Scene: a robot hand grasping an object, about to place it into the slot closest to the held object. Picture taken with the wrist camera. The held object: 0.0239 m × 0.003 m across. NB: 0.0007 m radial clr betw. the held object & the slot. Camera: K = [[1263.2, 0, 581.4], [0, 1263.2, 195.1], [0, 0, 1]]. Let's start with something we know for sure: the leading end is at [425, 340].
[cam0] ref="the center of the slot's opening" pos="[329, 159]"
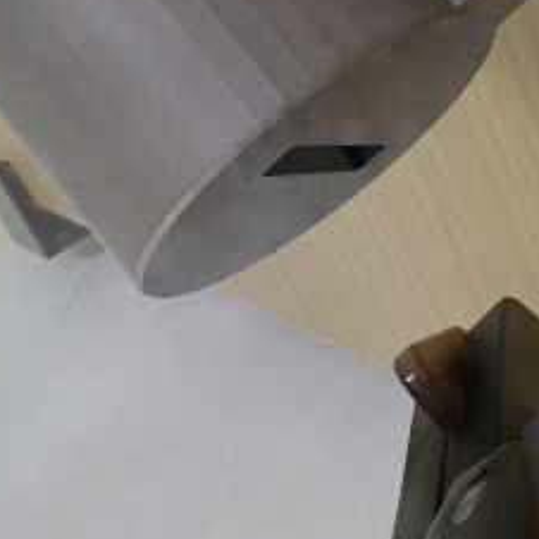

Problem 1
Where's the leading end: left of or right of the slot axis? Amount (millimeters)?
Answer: Left, 4 mm

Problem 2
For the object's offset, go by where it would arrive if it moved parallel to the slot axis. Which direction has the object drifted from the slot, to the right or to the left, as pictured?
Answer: It has drifted to the left.

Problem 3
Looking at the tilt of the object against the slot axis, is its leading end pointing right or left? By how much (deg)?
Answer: Left, 1°

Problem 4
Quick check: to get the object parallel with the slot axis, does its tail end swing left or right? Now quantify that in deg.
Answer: Left, 1°

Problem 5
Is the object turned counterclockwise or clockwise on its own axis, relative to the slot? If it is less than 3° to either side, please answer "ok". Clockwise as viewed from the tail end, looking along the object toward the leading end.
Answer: Clockwise

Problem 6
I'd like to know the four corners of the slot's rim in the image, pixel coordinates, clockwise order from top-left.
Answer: [258, 177], [292, 146], [387, 144], [359, 170]

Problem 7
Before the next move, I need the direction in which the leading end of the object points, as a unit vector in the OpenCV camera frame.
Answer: [-0.65, -0.75, 0.09]

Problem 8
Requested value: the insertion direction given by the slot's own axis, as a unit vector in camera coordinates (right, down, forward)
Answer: [-0.64, -0.76, 0.09]

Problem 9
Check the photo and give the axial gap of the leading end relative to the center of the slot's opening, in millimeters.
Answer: 20 mm

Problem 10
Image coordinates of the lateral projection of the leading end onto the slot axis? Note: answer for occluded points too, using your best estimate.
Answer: [456, 314]

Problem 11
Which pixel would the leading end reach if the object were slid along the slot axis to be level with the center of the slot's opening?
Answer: [298, 185]
